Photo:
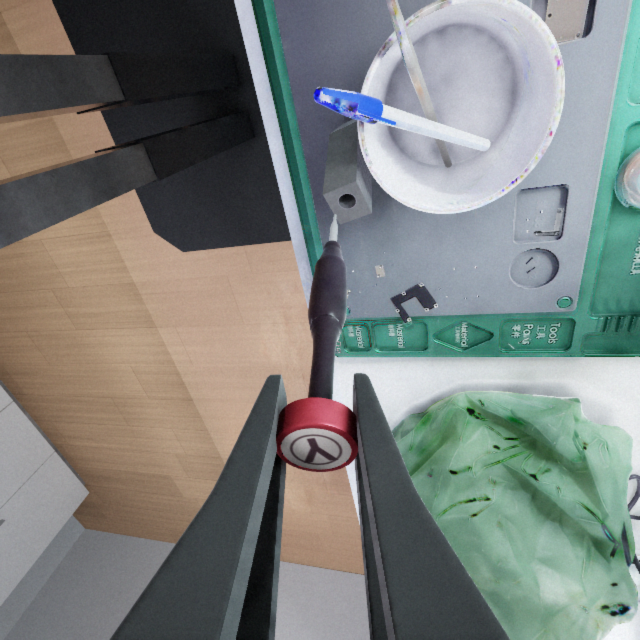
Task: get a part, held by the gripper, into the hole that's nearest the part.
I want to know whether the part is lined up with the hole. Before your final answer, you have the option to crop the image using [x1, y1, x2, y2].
[280, 170, 380, 270]
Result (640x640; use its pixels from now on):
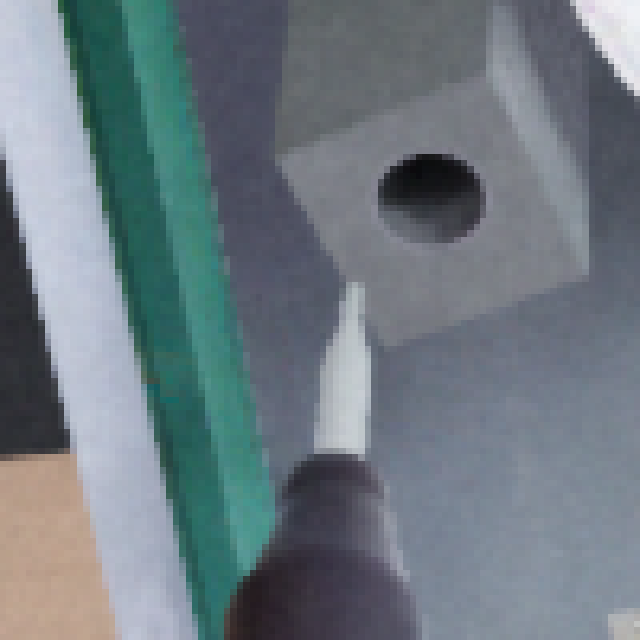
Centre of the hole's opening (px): (431, 200)
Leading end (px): (353, 284)
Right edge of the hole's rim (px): (486, 203)
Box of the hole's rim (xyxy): [376, 153, 485, 246]
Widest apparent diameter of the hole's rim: 110 px
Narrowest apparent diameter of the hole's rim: 93 px
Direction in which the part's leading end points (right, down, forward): [0.06, -0.61, 0.79]
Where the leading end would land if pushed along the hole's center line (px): (358, 227)

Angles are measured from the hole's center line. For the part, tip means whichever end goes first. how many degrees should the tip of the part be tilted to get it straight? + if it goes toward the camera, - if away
+15°

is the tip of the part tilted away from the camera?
yes

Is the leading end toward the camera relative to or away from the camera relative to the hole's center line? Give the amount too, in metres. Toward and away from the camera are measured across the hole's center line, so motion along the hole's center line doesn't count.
Away, 0.0028 m

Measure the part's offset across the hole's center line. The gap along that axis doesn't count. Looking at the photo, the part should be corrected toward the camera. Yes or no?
Yes

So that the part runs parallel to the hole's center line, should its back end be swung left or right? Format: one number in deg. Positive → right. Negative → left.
0

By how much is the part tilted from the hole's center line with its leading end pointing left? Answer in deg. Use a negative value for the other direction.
0
